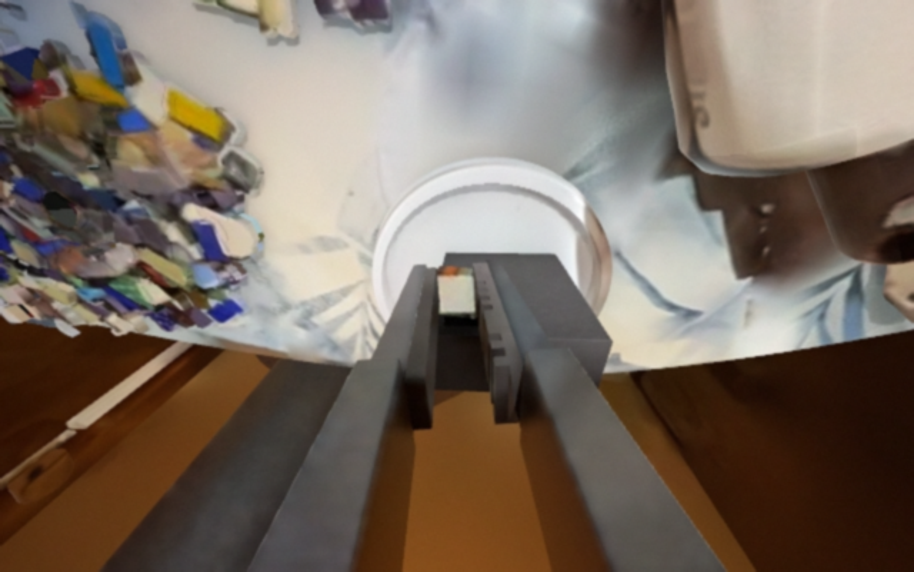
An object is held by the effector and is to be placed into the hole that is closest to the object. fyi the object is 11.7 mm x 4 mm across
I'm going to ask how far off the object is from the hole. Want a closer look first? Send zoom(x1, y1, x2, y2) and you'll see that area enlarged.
zoom(390, 240, 540, 390)
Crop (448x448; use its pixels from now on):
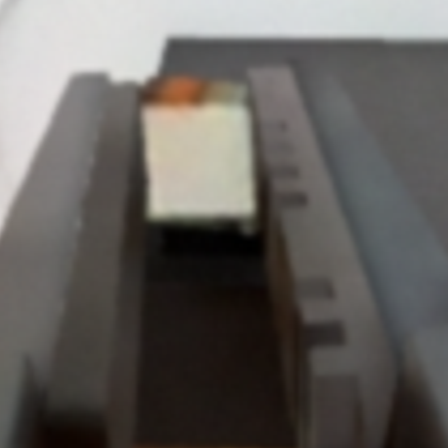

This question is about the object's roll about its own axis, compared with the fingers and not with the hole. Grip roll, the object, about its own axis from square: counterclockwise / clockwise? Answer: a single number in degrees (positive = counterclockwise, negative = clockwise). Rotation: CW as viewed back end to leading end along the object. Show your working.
Across its leading end, its midline runs from (148, 207) to (260, 223)
Square in the fingers, that would run from (146, 216) to (261, 214)
So it's rolled about 16° clockwise
So: -16

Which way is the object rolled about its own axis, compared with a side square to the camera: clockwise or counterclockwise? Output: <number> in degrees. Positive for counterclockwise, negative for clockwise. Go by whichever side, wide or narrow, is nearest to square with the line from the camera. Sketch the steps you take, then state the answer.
Across its leading end, its midline runs from (148, 207) to (260, 223)
Square to the camera, that would run from (146, 215) to (261, 215)
So it's rolled about 14° clockwise
So: -14

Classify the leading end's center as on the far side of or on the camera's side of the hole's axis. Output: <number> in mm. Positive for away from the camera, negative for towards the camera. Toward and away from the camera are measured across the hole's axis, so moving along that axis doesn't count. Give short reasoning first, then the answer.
Leading end at (203, 215), hole at (220, 242)
Gap along the axis ≈ 3.7 mm
Pushed straight in, it lands at (204, 245)
Its miss has a component of 2.5 px towards the camera
Scale that way ≈ 5.65 px/mm
Offset = 2.5 / 5.65 = 0.4 mm
So: -0.4
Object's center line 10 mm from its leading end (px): (203, 129)
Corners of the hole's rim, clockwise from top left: (163, 227), (279, 230), (280, 257), (158, 254)
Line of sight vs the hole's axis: 54 degrees
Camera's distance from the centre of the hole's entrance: 8.8 cm
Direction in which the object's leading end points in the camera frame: [0.01, 0.88, 0.48]
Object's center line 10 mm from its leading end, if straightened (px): (202, 128)
